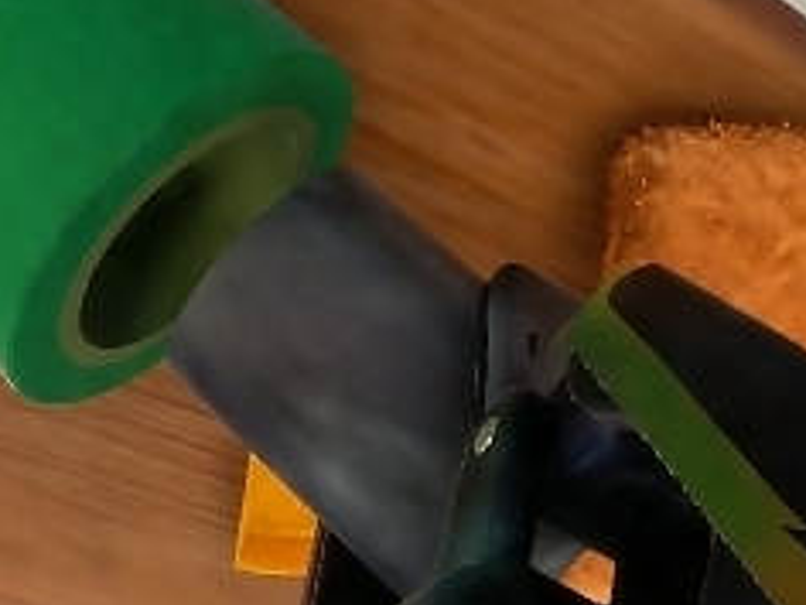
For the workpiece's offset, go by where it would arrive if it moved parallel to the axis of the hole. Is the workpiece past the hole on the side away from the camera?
No

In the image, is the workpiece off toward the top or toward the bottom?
Top

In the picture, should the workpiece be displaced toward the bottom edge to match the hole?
Yes

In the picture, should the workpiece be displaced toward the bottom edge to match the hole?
Yes
